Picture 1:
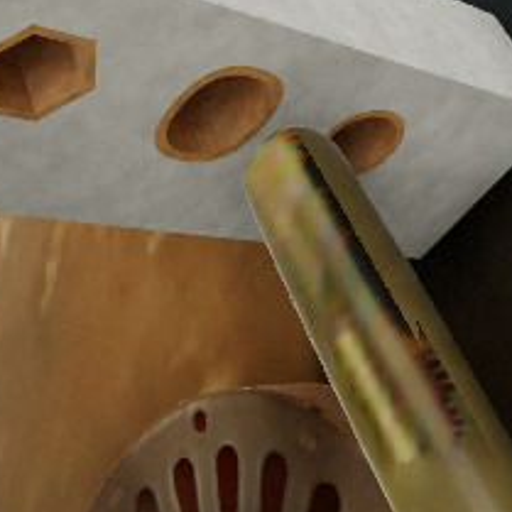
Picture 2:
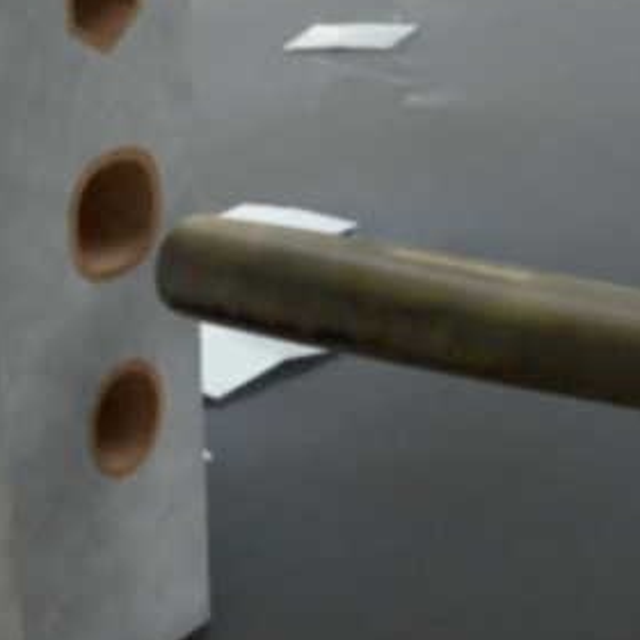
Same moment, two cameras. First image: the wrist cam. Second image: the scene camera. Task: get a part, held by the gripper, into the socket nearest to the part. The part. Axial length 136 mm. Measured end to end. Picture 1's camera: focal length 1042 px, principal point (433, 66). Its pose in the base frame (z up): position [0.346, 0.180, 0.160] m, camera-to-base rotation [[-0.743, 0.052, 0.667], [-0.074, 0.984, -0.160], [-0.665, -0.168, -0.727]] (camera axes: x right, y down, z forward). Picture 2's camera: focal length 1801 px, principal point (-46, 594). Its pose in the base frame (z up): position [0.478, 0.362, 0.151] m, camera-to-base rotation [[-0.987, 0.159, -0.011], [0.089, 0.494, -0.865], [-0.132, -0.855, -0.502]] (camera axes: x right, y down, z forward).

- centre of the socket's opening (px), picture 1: (220, 115)
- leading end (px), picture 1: (280, 149)
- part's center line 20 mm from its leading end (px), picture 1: (349, 280)
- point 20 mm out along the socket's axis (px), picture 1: (279, 243)
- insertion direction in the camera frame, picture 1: [-0.45, -0.69, 0.57]
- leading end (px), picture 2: (175, 262)
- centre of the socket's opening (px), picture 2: (115, 214)
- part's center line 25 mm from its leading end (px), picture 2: (371, 299)
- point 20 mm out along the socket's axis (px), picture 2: (265, 238)
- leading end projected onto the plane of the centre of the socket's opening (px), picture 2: (129, 254)
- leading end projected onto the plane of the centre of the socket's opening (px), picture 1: (261, 111)
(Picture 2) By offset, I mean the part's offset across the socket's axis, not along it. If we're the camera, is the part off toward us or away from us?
away from us
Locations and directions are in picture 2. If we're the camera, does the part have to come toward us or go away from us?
toward us
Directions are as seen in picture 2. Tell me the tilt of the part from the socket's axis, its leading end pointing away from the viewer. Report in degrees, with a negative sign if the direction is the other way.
-1
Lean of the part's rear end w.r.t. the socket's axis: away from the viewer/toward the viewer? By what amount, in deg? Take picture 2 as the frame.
1° away
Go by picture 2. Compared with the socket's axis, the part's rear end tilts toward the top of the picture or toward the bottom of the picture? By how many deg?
1° down
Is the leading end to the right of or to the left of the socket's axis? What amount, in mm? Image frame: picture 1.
5 mm right
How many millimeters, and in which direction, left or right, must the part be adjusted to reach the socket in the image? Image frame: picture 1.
5 mm, left
